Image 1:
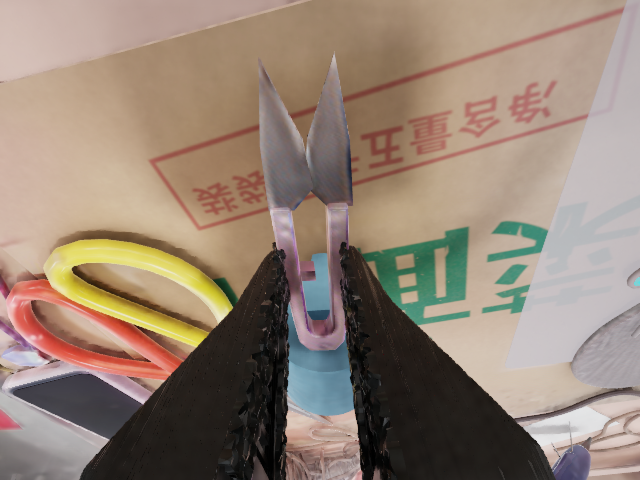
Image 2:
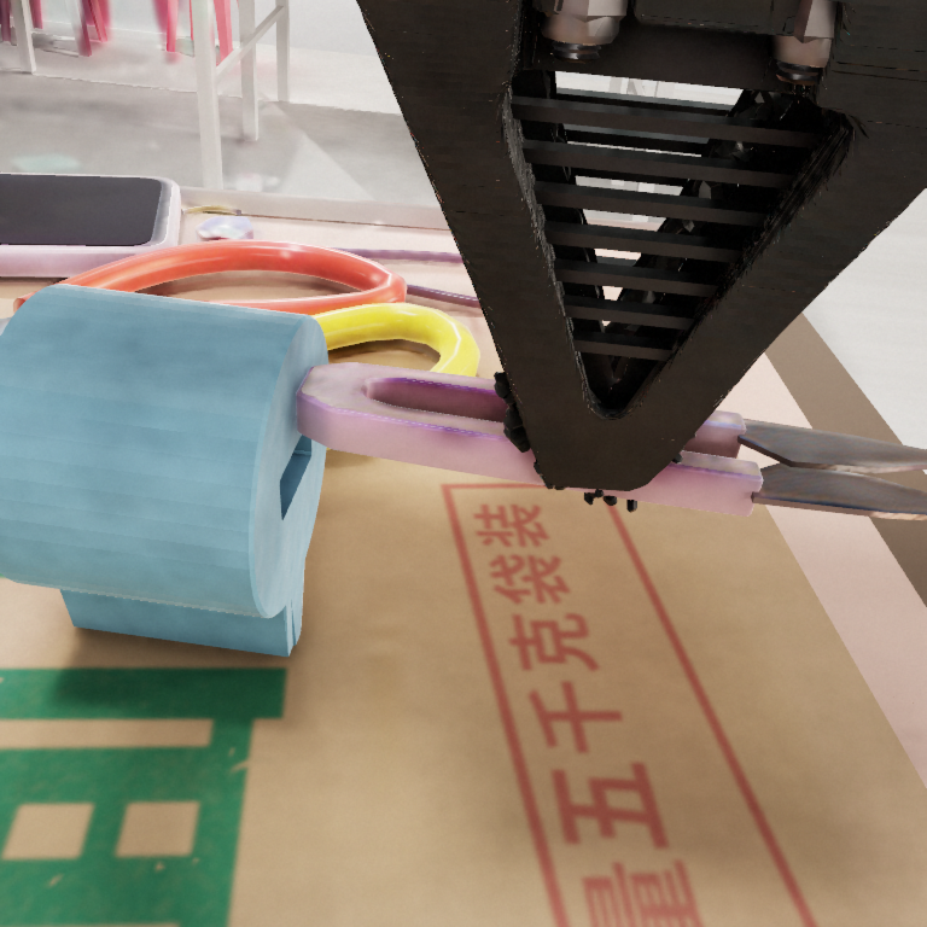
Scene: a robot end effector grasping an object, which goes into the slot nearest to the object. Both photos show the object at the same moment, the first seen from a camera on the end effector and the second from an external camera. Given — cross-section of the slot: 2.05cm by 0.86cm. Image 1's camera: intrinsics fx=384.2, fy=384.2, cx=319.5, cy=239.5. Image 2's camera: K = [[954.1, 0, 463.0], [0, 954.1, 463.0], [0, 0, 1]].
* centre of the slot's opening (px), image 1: [326, 318]
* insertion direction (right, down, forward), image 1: [0.04, 0.72, 0.70]

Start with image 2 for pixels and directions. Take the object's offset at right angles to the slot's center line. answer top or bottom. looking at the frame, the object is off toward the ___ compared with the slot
top

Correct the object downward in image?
Yes
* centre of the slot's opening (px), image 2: [296, 467]
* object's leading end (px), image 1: [321, 342]
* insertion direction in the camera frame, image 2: [-0.99, -0.13, 0.04]
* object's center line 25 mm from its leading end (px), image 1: [318, 303]

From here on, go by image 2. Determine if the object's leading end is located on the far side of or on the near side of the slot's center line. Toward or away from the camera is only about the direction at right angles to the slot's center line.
near side
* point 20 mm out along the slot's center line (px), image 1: [324, 288]
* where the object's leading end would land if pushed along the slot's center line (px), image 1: [321, 342]

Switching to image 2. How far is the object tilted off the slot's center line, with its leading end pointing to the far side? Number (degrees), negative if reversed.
-1

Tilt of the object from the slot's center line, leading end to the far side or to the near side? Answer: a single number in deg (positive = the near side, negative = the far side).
1
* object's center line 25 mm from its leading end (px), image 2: [460, 421]
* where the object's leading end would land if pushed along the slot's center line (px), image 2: [300, 398]
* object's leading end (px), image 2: [302, 398]
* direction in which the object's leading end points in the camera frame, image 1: [0.06, 0.73, 0.68]

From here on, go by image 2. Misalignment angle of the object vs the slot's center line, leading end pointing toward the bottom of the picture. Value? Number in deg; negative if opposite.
-1
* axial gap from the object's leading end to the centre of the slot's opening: 0.4 mm
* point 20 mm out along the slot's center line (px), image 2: [420, 483]
